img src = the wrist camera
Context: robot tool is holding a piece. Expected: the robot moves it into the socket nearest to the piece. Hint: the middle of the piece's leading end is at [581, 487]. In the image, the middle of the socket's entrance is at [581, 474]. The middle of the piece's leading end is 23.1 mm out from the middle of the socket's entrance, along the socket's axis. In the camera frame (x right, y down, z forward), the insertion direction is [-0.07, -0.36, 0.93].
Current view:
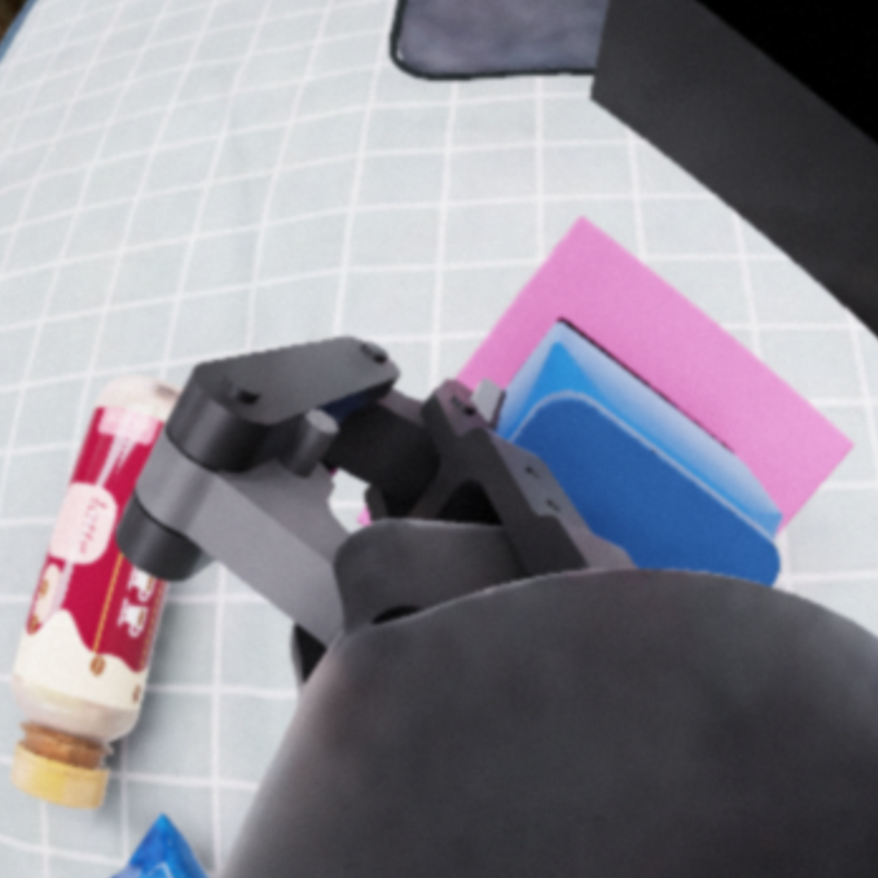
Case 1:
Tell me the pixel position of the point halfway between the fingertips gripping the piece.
[585, 501]

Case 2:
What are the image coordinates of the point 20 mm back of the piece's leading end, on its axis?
[583, 514]

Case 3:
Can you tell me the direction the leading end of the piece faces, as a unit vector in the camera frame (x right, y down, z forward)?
[-0.04, -0.36, 0.93]

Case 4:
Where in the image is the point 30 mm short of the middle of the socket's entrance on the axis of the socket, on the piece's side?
[587, 510]

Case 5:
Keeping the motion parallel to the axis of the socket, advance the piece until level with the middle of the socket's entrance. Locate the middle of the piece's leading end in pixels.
[577, 461]

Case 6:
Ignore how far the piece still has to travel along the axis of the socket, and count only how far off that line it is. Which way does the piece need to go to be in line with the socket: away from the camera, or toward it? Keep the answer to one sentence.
It needs to go away from the camera.

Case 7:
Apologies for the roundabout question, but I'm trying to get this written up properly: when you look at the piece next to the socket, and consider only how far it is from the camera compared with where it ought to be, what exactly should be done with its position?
Move it farther from the camera

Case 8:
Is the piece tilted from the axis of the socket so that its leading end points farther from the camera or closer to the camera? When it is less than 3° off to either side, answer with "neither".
neither

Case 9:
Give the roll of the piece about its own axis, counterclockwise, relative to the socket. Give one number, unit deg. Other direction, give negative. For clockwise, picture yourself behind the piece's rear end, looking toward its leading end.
1
